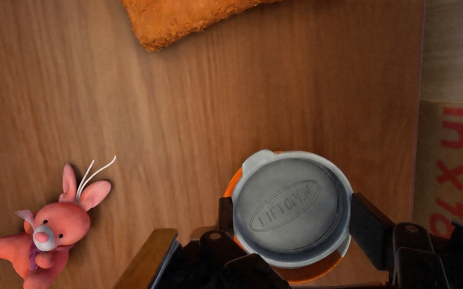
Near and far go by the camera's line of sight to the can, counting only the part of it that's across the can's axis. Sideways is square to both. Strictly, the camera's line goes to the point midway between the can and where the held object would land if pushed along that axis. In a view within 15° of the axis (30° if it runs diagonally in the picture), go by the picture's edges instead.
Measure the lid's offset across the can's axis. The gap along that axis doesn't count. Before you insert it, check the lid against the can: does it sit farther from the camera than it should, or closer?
Closer
